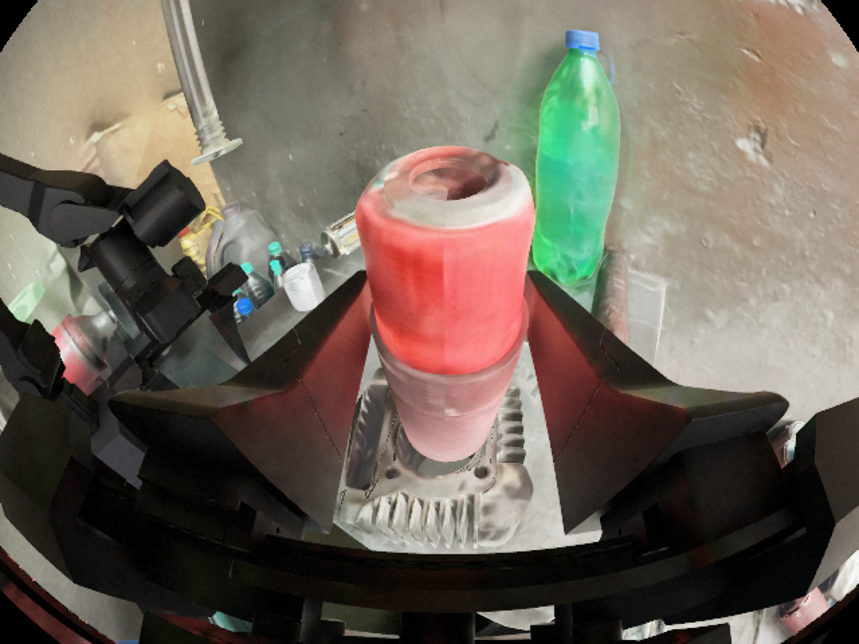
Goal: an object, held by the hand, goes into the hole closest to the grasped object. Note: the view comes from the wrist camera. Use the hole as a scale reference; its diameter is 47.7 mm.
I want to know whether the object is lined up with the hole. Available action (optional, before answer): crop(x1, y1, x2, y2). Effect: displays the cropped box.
crop(170, 40, 650, 520)
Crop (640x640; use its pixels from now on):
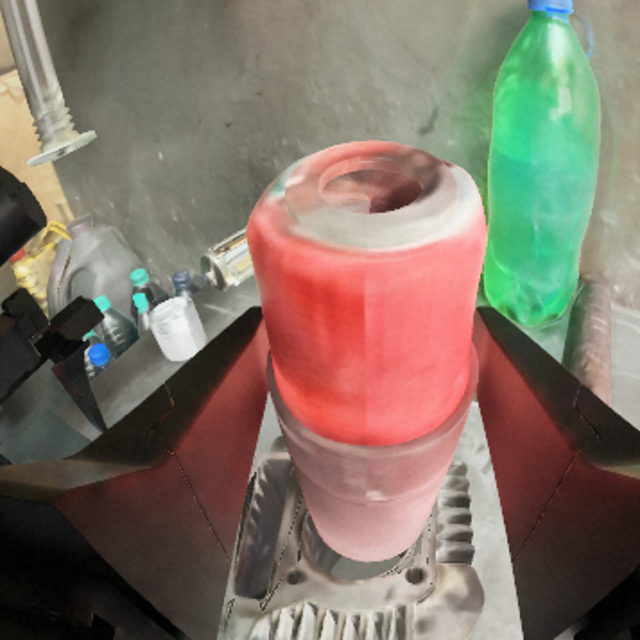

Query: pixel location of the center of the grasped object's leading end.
(369, 505)

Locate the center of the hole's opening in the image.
(357, 529)

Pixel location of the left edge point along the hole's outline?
(303, 538)

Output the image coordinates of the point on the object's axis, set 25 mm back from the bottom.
(370, 482)

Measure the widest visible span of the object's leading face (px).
116 px

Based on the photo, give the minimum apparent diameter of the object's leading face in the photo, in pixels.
107 px

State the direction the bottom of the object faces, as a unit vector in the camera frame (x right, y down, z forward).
[0.04, 0.58, 0.82]

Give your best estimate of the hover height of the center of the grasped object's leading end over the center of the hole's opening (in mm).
22.1 mm

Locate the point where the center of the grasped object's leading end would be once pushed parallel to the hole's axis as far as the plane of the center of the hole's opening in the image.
(373, 530)

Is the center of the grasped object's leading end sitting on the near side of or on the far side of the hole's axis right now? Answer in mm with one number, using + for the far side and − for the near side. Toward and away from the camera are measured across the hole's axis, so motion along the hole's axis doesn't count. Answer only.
-2.0

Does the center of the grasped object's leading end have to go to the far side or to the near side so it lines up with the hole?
far side

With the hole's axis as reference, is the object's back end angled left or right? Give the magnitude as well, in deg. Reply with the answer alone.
right, 3°

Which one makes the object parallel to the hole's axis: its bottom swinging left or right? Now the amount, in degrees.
right, 3°

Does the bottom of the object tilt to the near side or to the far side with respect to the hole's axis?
far side

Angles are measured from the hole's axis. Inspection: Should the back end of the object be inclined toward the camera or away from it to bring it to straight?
The back end should be inclined 11° away from the camera.
